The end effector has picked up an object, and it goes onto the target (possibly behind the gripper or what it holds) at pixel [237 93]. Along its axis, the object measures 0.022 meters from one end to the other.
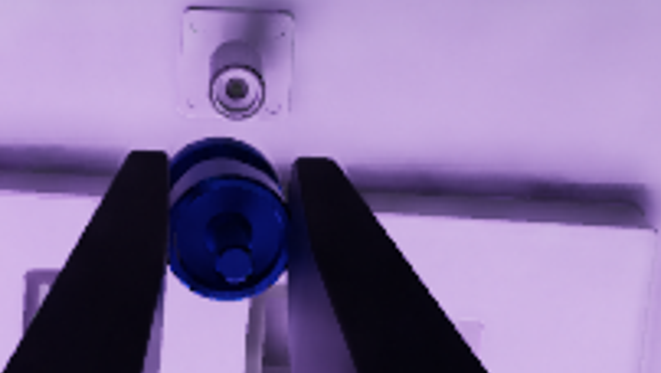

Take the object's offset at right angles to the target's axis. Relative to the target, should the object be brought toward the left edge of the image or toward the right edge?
It should be brought toward the right edge.

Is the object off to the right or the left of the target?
It's off to the left.

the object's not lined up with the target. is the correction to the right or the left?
to the right

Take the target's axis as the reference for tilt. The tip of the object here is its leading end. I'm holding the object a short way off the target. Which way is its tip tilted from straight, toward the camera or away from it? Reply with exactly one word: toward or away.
away

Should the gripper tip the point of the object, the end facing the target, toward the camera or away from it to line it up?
Toward the camera

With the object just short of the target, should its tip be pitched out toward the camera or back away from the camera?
Out toward the camera

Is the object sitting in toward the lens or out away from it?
out

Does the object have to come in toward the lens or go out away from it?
in

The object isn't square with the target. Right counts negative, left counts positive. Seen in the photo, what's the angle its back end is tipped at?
-5°

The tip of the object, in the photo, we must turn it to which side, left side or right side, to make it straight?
right

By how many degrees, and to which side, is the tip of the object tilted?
5° to the left
